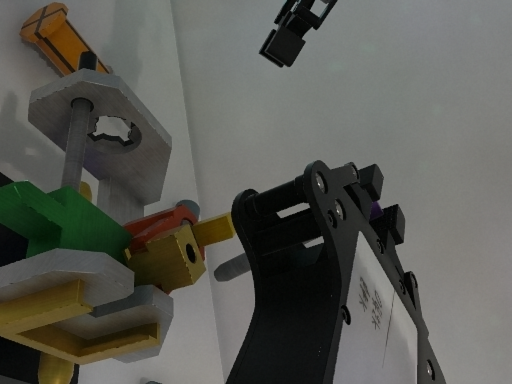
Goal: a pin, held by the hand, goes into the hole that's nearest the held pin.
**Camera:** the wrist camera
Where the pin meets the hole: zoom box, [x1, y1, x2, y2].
[180, 200, 320, 340]
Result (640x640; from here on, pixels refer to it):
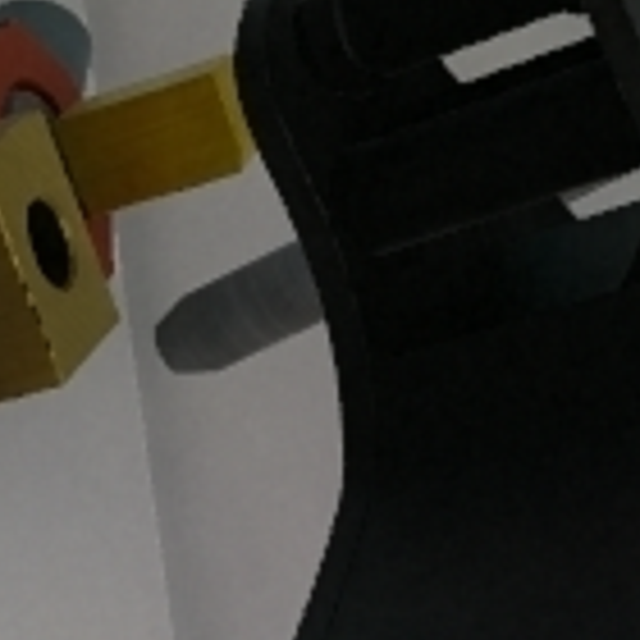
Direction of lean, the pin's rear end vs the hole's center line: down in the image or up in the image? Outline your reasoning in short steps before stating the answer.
Leading end at (166, 350)
10 mm back along its center line: (255, 306)
If it were straight, that would be at (261, 322)
The difference has a component of 16.8 px up in the image
At about 10.68 px/mm, that's 16.8 / 10.68 = 1.6 mm
Its rear end leans asin(1.6 / 10) = 9° that way, so its leading end points down in the image
Answer: Up
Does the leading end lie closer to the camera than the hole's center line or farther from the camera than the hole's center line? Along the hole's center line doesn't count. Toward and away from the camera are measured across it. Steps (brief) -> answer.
Leading end at (166, 350), hole at (51, 242)
Gap along the axis ≈ 10.3 mm
Pushed straight in, it lands at (70, 377)
Its miss has a component of 18.1 px closer to the camera
Scale that way ≈ 4.19 px/mm
Offset = 18.1 / 4.19 = 4.3 mm
Answer: Closer
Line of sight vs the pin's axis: 68°
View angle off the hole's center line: 66°
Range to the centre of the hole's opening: 22.5 cm
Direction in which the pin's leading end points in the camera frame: [-0.86, 0.45, 0.23]
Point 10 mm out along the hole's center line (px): (141, 214)
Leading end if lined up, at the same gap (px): (144, 213)
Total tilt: 9°
